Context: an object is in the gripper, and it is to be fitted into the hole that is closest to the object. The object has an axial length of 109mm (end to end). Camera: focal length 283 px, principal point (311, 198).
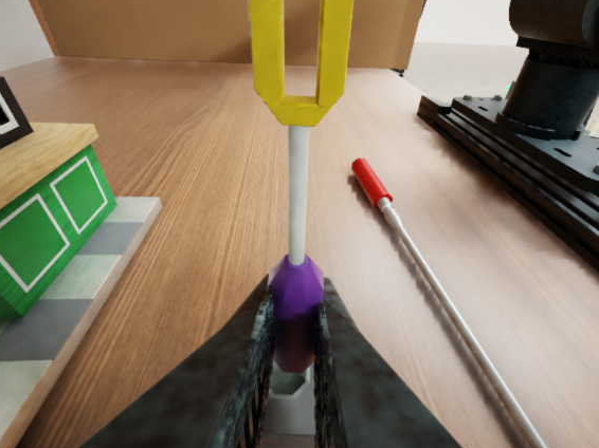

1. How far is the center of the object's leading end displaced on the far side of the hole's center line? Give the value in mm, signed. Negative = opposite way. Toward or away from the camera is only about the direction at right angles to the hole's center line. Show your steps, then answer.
Leading end at (294, 352), hole at (285, 370)
Gap along the axis ≈ 17.9 mm
Pushed straight in, it lands at (293, 375)
Its miss has a component of 5.3 px to the near side
Scale that way ≈ 2.8 px/mm
Offset = 5.3 / 2.8 = 1.9 mm
Answer: -1.9
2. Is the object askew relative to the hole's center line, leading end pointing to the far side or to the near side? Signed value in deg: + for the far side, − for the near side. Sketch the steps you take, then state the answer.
Leading end at (294, 352)
50 mm back along its center line: (296, 247)
If it were straight, that would be at (297, 251)
The difference has a component of 3.4 px to the far side
At about 2.95 px/mm, that's 3.4 / 2.95 = 1.2 mm
Its upper end leans asin(1.2 / 50) = 1° that way, so its leading end points to the near side
Answer: -1
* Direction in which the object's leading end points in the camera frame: [-0.04, 0.83, 0.56]
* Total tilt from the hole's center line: 1 degree
